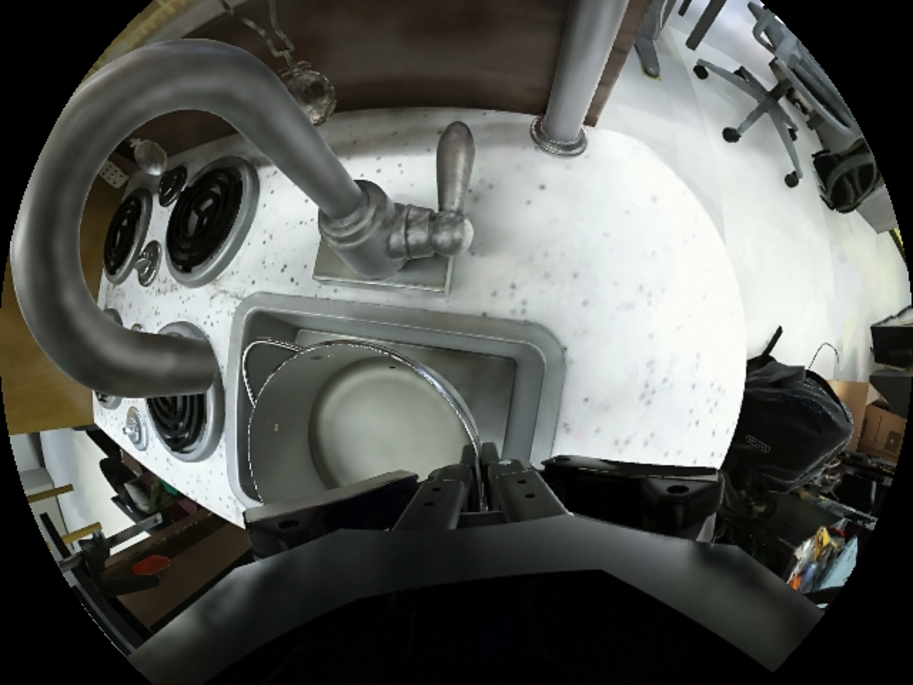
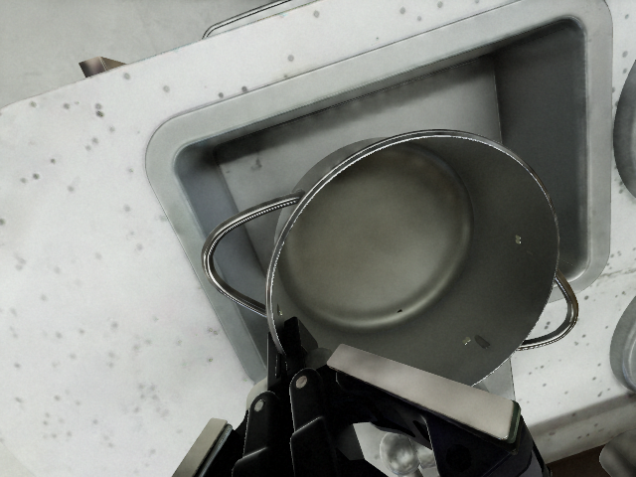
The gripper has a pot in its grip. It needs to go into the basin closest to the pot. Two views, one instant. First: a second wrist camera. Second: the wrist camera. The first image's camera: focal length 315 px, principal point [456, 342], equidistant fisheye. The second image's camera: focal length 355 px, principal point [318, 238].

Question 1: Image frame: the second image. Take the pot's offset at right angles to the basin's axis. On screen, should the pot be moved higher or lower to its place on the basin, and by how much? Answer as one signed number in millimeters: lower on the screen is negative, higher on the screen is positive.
+9.0 mm
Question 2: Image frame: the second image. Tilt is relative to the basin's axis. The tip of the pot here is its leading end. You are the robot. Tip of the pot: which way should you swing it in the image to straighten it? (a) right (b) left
a
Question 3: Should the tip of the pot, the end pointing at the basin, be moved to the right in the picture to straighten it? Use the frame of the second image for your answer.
Yes
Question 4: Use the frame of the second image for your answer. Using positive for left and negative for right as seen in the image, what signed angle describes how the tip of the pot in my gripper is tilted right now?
3°
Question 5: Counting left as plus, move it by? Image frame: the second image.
-20.8 mm
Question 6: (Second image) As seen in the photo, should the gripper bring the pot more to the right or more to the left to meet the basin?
It should bring it more to the right.
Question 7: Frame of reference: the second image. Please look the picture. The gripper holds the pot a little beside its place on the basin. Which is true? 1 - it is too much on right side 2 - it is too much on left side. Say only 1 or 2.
2
